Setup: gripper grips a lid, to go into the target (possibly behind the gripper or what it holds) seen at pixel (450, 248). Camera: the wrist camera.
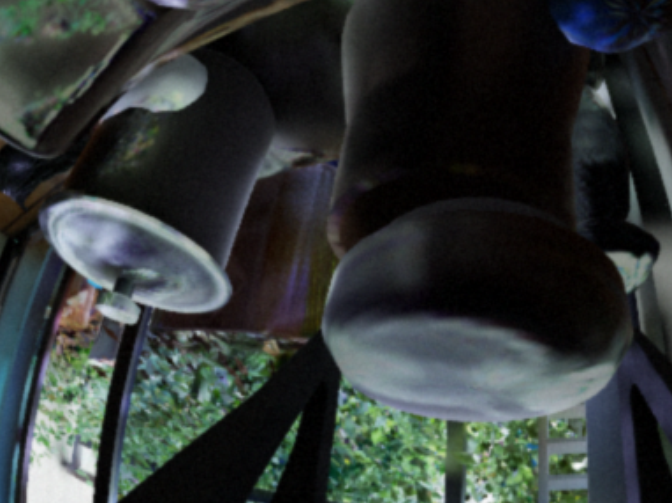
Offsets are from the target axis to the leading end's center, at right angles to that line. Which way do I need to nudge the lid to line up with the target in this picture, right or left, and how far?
Left, 8.8 mm

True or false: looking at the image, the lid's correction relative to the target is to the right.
False

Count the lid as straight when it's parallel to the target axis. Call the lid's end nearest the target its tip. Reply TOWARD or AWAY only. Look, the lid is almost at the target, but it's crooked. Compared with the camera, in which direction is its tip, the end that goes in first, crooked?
AWAY

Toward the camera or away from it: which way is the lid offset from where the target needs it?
Toward
